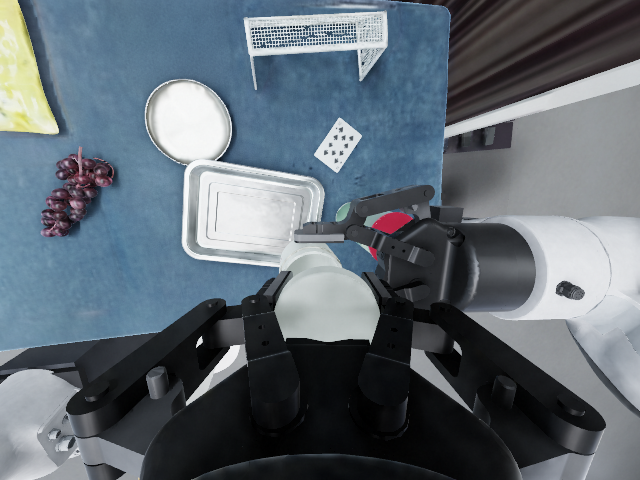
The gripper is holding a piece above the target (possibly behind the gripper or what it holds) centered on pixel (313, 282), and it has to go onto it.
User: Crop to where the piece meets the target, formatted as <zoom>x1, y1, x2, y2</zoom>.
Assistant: <zoom>250, 190, 410, 350</zoom>
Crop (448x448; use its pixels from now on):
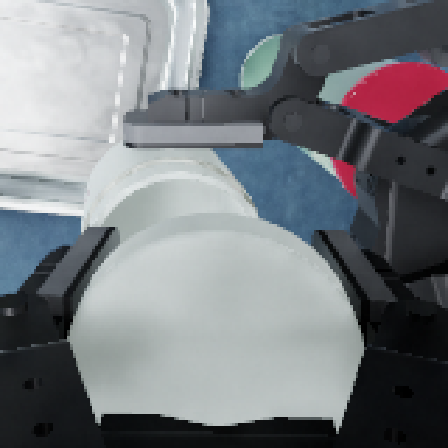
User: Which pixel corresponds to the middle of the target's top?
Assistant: [177, 260]
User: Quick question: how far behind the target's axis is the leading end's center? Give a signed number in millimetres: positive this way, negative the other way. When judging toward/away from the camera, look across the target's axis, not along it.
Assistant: 1.0
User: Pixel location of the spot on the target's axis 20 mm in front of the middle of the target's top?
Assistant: [188, 297]
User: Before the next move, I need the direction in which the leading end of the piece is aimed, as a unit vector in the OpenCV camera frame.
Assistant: [0.03, -0.23, 0.97]
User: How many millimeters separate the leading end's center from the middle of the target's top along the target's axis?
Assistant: 39.1 mm
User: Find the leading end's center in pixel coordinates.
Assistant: [214, 343]
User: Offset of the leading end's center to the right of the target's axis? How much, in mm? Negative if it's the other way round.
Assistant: 2.1
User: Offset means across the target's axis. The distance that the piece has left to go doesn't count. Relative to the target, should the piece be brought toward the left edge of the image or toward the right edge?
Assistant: It should be brought toward the left edge.
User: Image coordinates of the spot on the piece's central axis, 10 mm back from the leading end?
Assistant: [214, 373]
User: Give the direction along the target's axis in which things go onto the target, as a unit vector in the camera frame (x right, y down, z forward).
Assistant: [-0.15, -0.23, 0.96]
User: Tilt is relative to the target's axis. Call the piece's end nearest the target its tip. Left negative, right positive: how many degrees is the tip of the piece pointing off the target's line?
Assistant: 10°
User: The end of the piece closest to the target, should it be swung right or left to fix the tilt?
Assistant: It should be swung left.
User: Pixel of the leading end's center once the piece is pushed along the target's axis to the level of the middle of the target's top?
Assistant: [186, 260]
